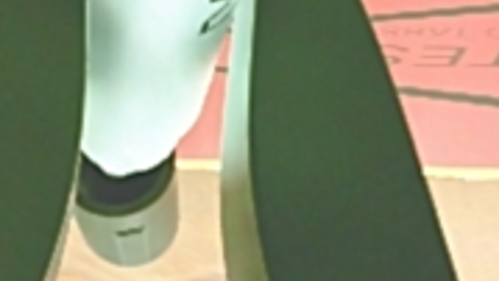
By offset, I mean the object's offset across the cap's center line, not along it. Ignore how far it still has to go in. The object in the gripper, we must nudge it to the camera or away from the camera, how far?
Away from the camera, 1.9 mm.
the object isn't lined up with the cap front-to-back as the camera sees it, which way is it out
forward, toward the camera
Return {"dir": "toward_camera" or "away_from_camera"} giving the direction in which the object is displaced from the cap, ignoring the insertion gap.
{"dir": "toward_camera"}
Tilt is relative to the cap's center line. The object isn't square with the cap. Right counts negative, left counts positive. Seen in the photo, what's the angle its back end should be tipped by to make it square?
7°
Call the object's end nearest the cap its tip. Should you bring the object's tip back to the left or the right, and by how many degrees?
The right, 7°
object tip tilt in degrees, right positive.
-7
